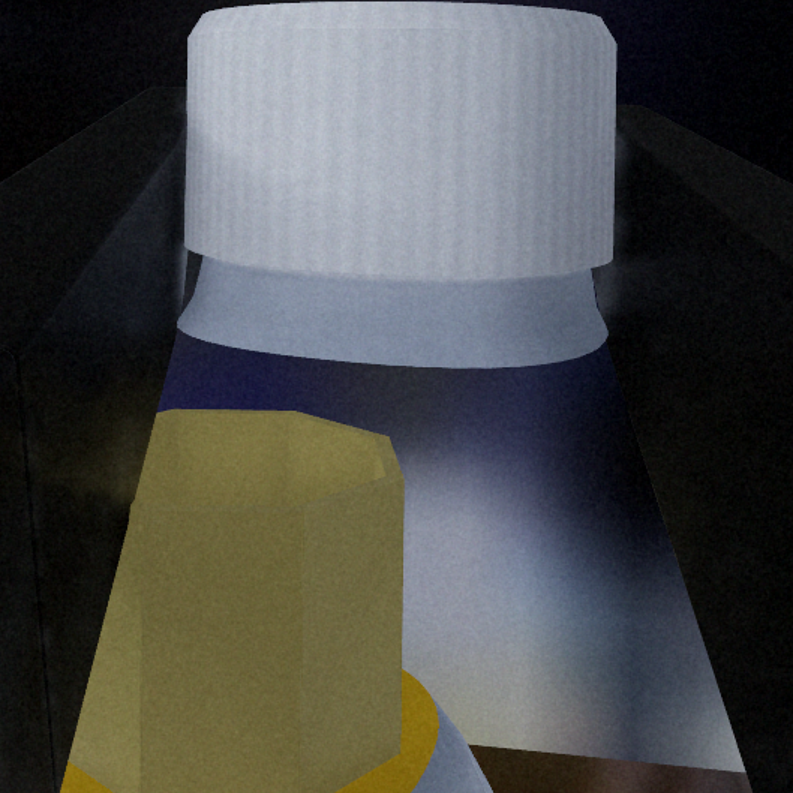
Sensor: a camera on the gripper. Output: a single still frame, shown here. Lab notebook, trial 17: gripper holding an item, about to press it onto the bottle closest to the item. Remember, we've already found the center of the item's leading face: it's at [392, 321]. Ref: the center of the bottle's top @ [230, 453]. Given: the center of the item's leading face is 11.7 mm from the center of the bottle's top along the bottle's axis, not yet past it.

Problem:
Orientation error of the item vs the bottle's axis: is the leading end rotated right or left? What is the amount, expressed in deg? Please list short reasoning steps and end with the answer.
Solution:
Leading end at [392, 321]
20 mm back along its center line: [396, 92]
If it were straight, that would be at [395, 92]
The difference has a component of 1.3 px right
At about 11.49 px/mm, that's 1.3 / 11.49 = 0.1 mm
Its upper end leans asin(0.1 / 20) = 0° that way
Answer: 0 degrees
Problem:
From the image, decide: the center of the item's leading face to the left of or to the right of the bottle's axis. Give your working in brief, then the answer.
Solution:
Leading end at [392, 321], bottle at [230, 453]
Gap along the axis ≈ 11.7 mm
Pushed straight on, it lands at [390, 454]
Its miss has a component of 160.1 px right
Scale that way ≈ 11.45 px/mm
Offset = 160.1 / 11.45 = 14.0 mm
Answer: Right
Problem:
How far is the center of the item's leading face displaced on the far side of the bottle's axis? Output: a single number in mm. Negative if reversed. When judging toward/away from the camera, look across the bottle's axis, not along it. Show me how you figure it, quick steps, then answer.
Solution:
Leading end at [392, 321], bottle at [230, 453]
Gap along the axis ≈ 11.7 mm
Pushed straight on, it lands at [390, 454]
Its miss has a component of 3.6 px to the far side
Scale that way ≈ 3.42 px/mm
Offset = 3.6 / 3.42 = 1.1 mm
Answer: 1.1
